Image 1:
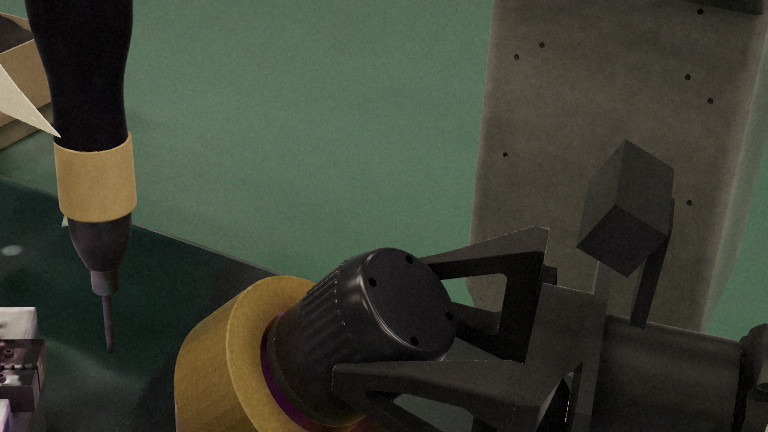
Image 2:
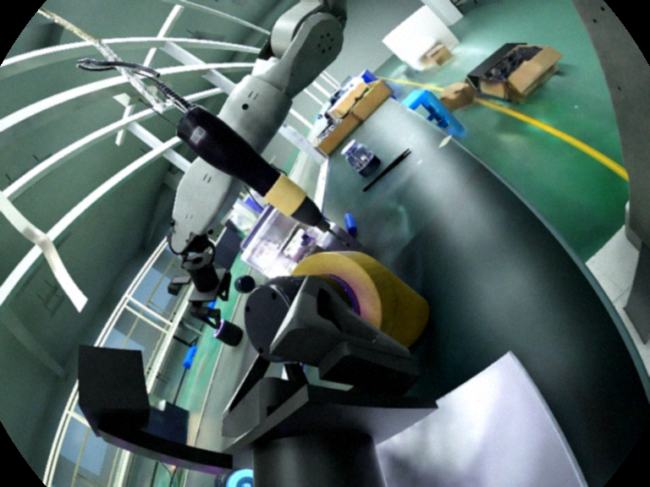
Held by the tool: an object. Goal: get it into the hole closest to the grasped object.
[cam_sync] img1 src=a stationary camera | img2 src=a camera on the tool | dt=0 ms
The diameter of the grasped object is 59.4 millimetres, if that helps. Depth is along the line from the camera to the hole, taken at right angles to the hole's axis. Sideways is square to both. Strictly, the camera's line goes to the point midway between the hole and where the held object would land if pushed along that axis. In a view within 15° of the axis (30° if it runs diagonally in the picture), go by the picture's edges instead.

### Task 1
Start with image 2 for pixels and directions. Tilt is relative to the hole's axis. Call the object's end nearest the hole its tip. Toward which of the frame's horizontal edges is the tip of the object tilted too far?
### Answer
Toward the bottom edge

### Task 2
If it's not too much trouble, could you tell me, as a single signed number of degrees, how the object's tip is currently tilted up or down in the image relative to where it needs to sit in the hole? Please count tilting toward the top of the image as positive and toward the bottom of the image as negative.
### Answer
-3°

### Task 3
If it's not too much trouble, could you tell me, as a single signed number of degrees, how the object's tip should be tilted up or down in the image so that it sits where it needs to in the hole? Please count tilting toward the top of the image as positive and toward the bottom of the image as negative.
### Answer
+3°

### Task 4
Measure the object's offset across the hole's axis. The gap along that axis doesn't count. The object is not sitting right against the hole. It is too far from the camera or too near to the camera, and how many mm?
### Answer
Too near to the camera, by 1.2 mm.

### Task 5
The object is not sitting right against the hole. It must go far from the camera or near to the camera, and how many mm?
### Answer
Far from the camera, by 1.2 mm.

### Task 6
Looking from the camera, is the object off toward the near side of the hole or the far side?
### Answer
Near side
